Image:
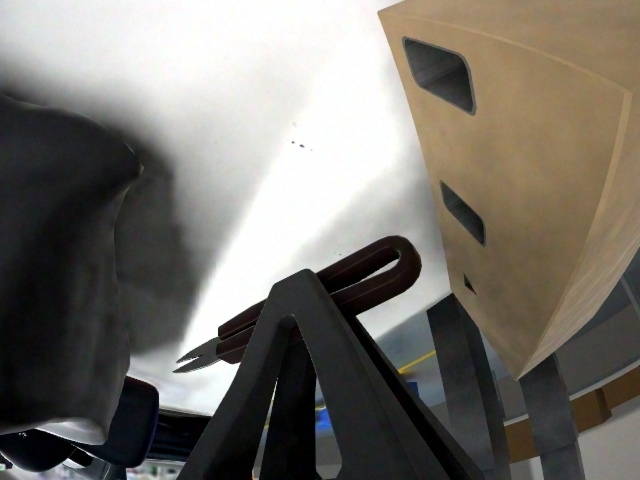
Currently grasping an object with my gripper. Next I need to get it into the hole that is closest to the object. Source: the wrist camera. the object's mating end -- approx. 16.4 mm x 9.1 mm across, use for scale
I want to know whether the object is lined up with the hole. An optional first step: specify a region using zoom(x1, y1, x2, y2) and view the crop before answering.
zoom(270, 170, 480, 380)
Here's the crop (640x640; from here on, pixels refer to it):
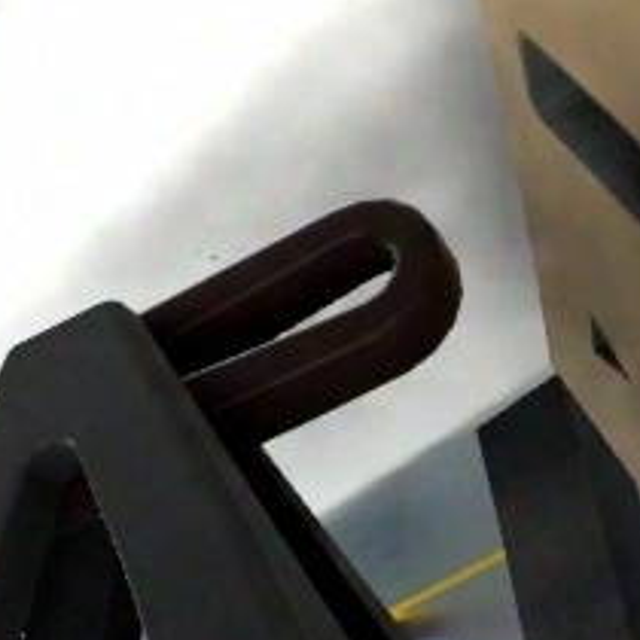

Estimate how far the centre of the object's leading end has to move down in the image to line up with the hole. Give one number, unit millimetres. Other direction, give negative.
-2.1

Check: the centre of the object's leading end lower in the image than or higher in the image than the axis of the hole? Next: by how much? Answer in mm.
lower, 2.1 mm

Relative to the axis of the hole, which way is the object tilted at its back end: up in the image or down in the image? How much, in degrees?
up, 3.5°

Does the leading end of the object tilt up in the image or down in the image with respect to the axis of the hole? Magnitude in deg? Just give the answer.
down, 3.5°

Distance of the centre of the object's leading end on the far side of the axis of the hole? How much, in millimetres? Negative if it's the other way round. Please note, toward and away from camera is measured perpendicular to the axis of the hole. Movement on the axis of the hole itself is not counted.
4.2

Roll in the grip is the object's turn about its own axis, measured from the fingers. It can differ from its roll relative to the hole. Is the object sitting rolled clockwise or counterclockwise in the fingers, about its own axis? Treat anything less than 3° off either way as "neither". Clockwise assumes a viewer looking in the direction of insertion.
counterclockwise

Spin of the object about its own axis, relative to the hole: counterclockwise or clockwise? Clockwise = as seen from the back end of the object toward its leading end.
counterclockwise

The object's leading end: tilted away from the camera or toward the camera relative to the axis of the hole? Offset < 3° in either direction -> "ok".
toward

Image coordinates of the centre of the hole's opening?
[586, 131]

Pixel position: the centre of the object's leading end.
[448, 246]

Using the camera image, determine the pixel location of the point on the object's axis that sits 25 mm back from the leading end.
[214, 368]

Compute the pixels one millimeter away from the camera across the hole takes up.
3.8

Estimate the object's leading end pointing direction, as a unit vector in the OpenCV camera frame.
[0.82, -0.47, -0.32]

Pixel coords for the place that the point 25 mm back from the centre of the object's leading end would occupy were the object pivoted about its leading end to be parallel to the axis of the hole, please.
[209, 390]

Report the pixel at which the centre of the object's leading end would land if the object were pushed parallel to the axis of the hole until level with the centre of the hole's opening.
[585, 158]

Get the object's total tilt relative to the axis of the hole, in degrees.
14.5°
